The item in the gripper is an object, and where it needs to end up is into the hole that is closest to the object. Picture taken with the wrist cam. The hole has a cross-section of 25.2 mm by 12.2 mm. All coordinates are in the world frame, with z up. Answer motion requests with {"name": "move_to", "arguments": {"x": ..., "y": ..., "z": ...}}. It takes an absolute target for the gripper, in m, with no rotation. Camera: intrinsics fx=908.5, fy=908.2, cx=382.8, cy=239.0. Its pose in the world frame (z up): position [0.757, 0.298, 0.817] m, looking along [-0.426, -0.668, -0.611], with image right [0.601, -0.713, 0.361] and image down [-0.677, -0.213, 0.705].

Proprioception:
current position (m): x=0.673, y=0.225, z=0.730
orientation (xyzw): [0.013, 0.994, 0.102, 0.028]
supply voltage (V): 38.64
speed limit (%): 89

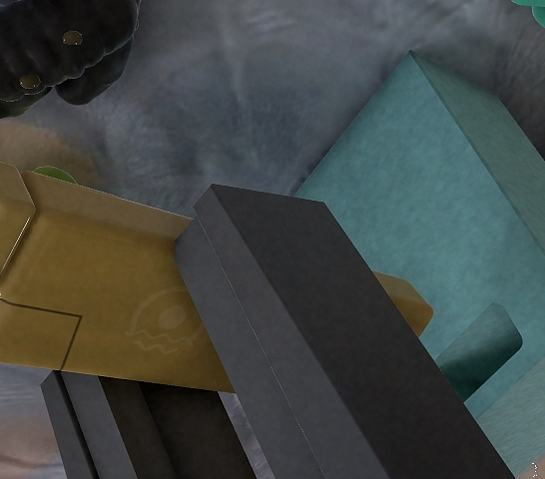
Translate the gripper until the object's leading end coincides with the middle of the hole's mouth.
{"name": "move_to", "arguments": {"x": 0.673, "y": 0.202, "z": 0.730}}
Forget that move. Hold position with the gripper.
{"name": "move_to", "arguments": {"x": 0.673, "y": 0.225, "z": 0.730}}
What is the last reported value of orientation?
[0.013, 0.994, 0.102, 0.028]
